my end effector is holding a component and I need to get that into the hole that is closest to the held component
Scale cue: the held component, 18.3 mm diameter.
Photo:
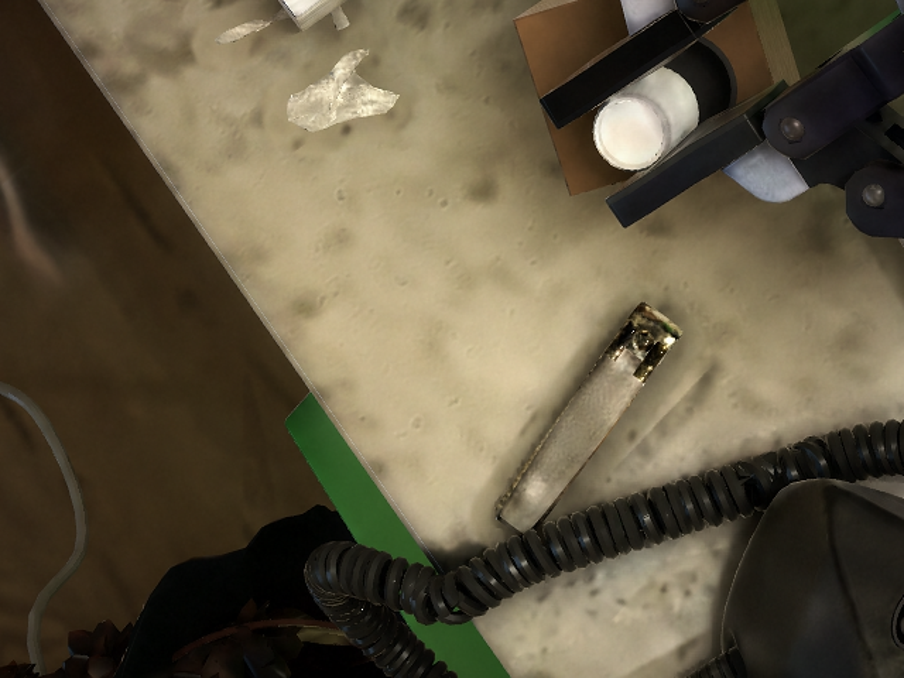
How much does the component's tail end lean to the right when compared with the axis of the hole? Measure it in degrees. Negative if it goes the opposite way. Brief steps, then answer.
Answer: Leading end at (655, 110)
10 mm back along its center line: (642, 121)
If it were straight, that would be at (644, 121)
The difference has a component of 1.5 px to the left
At about 5.04 px/mm, that's 1.5 / 5.04 = 0.3 mm
Its tail end leans asin(0.3 / 10) = 2° that way, so its leading end points to the right
Answer: -2
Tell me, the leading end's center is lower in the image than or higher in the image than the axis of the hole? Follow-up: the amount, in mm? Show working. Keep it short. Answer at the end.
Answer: Leading end at (655, 110), hole at (682, 88)
Gap along the axis ≈ 7.9 mm
Pushed straight in, it lands at (664, 102)
Its miss has a component of 15.2 px toward the bottom of the picture
Scale that way ≈ 4.92 px/mm
Offset = 15.2 / 4.92 = 3.1 mm
Answer: Lower, 3.1 mm
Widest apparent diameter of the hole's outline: 101 px
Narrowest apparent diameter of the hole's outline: 95 px
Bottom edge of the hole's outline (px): (680, 137)
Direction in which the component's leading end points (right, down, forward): [0.32, -0.30, 0.90]
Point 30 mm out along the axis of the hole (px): (648, 119)
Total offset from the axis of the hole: 4.7 mm
